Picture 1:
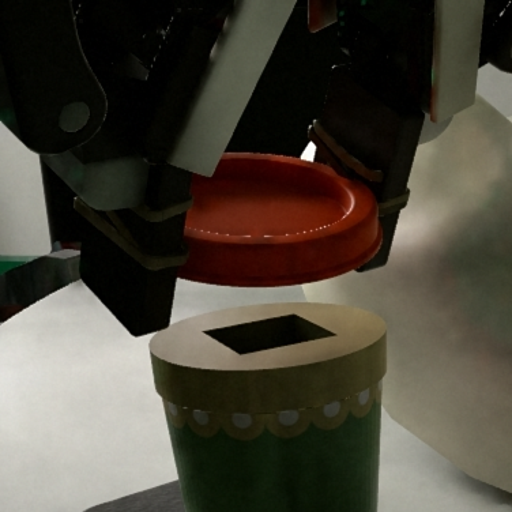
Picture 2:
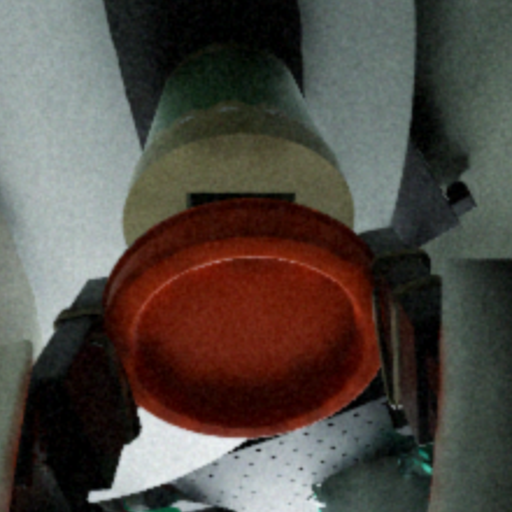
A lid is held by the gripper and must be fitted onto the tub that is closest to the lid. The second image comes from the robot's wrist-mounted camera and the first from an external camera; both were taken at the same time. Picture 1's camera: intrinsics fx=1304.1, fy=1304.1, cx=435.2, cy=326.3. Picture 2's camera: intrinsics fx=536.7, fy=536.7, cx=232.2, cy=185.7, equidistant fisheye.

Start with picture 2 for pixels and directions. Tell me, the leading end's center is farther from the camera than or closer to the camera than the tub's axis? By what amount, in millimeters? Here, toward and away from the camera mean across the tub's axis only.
4 mm farther
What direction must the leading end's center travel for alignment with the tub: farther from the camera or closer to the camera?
closer
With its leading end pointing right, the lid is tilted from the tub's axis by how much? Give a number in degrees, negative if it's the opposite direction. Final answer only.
0
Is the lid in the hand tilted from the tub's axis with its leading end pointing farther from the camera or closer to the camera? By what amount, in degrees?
13° farther
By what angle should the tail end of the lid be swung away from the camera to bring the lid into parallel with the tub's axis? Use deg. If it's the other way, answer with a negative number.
13
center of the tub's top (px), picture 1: (268, 332)
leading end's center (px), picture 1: (249, 231)
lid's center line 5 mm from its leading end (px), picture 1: (250, 207)
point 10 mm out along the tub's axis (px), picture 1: (264, 283)
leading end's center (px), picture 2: (246, 325)
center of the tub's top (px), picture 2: (239, 232)
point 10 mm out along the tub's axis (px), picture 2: (242, 269)
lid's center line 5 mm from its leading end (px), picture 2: (248, 344)
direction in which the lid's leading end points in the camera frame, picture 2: [-0.03, -0.45, 0.89]
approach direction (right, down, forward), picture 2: [-0.05, -0.63, 0.77]
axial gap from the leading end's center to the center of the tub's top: 20 mm
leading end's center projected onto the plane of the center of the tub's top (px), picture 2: (240, 246)
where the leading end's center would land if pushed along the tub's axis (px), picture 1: (258, 327)
